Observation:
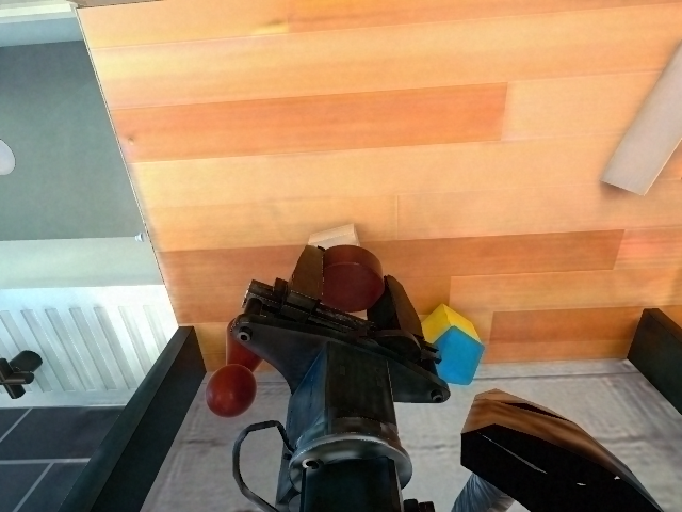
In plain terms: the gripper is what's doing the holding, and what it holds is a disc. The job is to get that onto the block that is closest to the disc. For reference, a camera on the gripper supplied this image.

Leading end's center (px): [347, 270]
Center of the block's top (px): [337, 258]
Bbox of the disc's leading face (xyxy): [313, 243, 382, 293]
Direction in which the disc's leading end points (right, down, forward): [0.07, -0.67, 0.74]
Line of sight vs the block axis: 26.8°
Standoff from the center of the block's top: 18.4 mm
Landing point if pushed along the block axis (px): [347, 256]
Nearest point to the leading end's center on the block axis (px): [336, 272]
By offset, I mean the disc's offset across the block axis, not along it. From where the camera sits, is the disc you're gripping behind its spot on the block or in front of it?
In front
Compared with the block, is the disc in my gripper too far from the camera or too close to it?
It's too close to the camera.
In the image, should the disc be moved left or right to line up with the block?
Left
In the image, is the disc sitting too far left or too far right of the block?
Right
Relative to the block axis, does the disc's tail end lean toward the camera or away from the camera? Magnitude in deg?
Away, 15.8°
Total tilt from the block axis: 15.9°
